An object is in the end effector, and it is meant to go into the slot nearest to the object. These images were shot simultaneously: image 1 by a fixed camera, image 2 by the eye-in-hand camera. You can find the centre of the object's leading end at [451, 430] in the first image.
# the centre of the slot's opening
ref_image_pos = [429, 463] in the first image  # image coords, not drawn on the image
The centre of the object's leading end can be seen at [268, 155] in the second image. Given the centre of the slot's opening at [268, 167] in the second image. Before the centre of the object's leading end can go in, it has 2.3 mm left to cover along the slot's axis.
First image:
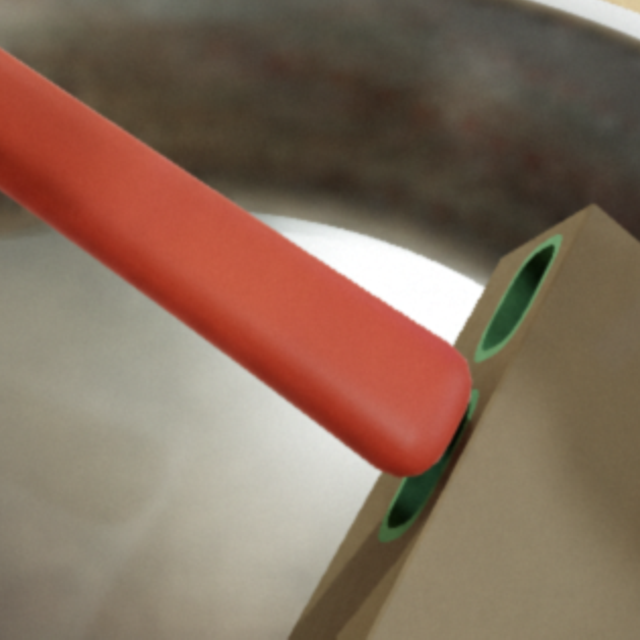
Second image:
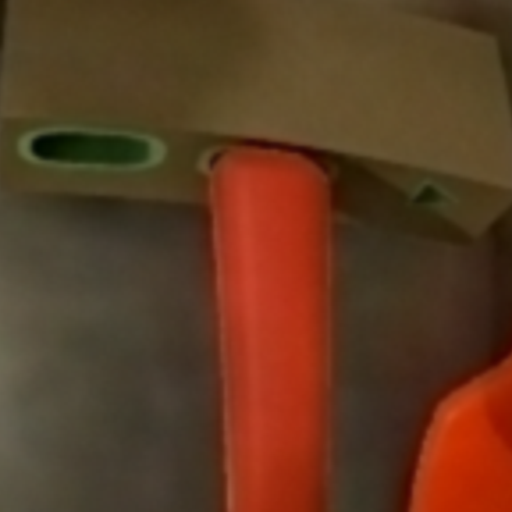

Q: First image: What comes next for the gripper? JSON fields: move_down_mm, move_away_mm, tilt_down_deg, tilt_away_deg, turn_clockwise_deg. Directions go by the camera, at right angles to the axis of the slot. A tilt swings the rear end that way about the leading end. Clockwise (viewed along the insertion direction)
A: {"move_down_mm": 5.2, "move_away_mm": 5.4, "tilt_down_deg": -4, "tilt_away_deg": -5, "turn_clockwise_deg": 0}
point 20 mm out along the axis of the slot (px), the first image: [316, 373]
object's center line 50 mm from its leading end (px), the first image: [136, 212]
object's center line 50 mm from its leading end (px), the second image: [276, 428]
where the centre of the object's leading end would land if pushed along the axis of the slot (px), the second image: [267, 145]
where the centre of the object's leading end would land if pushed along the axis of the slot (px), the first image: [464, 440]
